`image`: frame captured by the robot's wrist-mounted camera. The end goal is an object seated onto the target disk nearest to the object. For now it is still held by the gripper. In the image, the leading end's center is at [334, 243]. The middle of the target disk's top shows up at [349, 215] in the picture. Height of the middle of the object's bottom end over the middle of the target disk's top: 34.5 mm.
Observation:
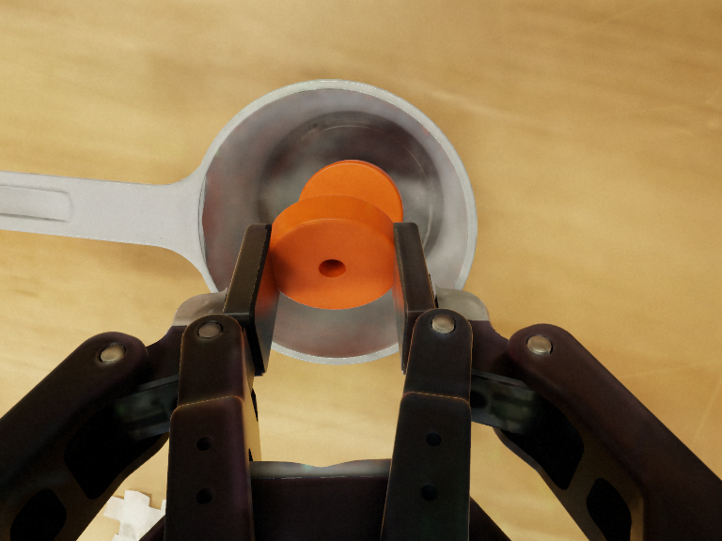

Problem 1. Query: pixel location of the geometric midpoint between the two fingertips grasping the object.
[334, 248]
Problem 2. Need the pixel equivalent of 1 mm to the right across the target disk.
2.9
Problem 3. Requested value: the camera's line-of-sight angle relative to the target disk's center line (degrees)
11°
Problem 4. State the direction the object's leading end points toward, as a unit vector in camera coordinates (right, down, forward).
[-0.02, -0.75, 0.66]
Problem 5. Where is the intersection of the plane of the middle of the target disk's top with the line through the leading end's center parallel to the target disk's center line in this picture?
[348, 222]
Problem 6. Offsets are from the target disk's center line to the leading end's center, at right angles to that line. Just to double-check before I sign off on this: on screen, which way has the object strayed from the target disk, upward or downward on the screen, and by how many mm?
Downward, 2 mm
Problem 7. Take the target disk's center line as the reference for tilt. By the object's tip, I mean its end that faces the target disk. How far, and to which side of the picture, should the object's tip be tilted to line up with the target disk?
5° to the right
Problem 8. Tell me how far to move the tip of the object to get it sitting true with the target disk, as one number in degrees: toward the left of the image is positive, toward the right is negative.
-5°
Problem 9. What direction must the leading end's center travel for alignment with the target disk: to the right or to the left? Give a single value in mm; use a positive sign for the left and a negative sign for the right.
0
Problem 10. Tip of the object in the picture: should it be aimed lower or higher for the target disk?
lower
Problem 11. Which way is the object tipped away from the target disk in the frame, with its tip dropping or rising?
rising
